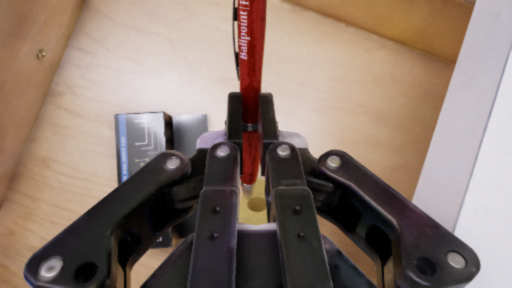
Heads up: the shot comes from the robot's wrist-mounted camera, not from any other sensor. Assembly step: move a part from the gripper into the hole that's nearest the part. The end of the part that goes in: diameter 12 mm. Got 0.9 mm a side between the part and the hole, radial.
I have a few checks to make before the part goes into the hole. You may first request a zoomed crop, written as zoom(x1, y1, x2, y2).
zoom(180, 140, 290, 250)
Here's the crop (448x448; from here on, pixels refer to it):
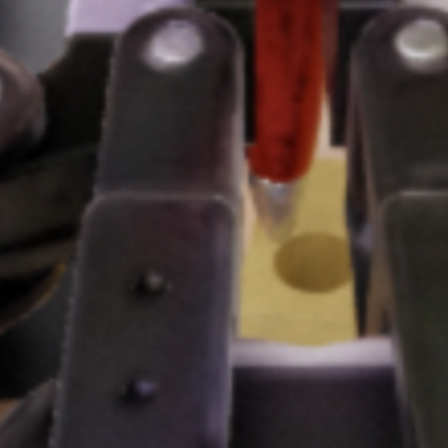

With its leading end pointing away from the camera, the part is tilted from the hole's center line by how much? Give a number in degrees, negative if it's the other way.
+2.0

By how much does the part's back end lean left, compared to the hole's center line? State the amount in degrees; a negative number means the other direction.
-0.7
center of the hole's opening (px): (316, 262)
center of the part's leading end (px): (278, 237)
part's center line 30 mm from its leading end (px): (281, 79)
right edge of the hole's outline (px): (359, 262)
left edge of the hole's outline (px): (272, 261)

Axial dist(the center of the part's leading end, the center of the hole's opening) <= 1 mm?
no
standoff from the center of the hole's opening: 7.6 mm
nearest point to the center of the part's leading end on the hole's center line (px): (316, 225)
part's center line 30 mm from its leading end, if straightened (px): (278, 74)
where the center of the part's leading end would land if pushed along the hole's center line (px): (278, 274)
